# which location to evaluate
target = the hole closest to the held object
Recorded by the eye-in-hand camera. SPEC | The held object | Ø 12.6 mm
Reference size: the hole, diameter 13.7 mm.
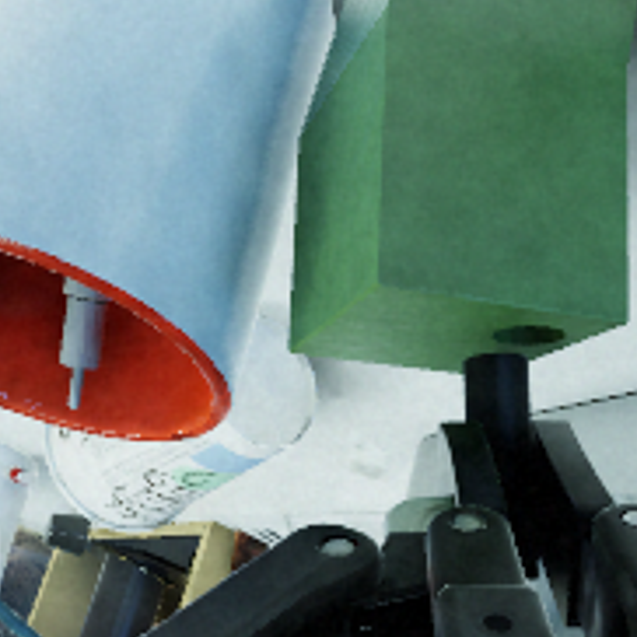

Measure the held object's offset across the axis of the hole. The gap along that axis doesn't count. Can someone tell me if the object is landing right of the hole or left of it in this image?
It's landing left of it.
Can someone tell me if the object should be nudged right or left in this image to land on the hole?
It should be nudged right.
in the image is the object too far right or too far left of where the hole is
too far left
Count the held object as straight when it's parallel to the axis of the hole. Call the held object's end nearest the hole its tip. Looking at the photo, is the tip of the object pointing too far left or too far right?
It's pointing too far left.
